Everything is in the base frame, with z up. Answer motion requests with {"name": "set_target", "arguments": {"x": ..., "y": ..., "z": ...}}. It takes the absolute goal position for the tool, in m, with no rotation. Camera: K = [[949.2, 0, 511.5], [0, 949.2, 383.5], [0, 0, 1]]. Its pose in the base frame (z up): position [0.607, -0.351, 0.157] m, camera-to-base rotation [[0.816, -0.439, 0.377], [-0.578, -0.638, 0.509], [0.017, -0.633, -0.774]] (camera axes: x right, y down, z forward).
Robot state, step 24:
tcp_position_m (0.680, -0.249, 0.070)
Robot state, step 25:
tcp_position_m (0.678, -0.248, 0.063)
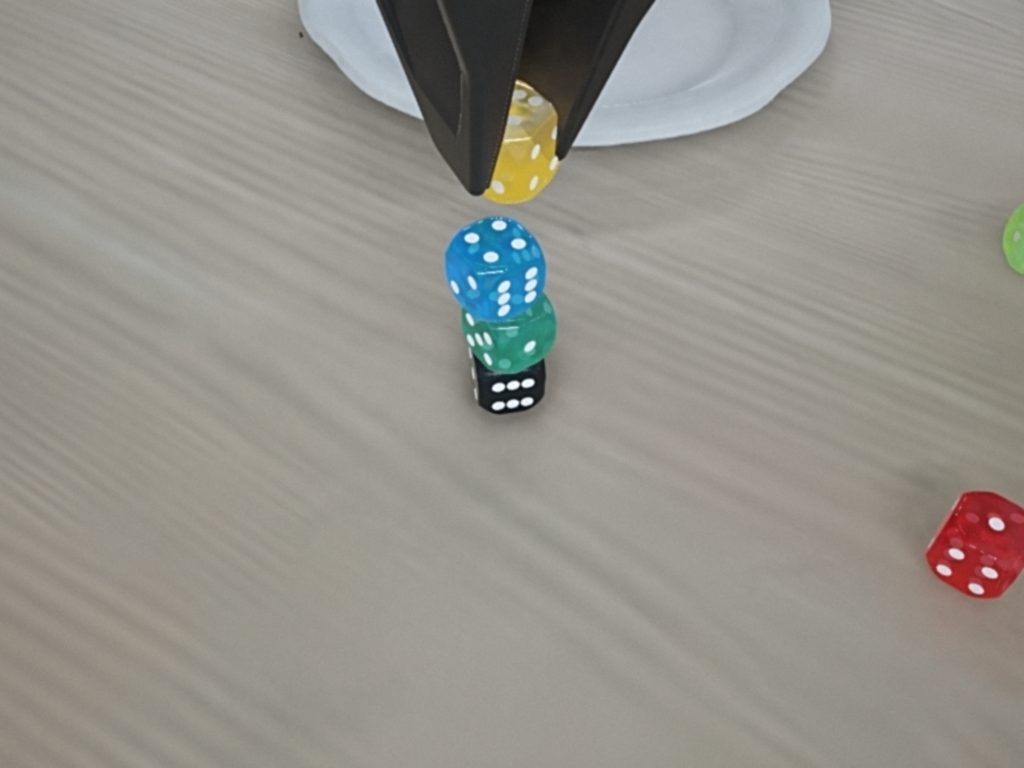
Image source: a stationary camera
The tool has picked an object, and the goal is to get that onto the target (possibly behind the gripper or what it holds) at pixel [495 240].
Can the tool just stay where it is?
{"name": "set_target", "arguments": {"x": 0.678, "y": -0.248, "z": 0.063}}
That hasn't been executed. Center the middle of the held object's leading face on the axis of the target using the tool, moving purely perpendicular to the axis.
{"name": "set_target", "arguments": {"x": 0.678, "y": -0.245, "z": 0.063}}
